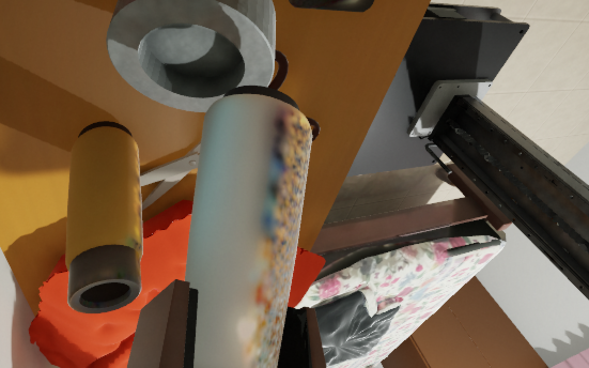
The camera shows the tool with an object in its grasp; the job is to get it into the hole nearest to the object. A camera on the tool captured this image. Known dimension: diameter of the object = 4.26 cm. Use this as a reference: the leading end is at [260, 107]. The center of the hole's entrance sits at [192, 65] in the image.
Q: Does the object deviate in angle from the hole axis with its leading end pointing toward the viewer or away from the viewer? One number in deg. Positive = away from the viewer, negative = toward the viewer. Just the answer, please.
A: -5

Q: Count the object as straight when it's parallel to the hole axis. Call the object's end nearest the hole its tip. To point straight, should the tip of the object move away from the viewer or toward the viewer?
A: away
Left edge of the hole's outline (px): [138, 58]
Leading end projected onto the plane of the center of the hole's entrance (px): [262, 67]
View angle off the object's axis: 58°
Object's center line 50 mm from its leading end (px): [243, 229]

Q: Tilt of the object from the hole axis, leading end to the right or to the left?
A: Right
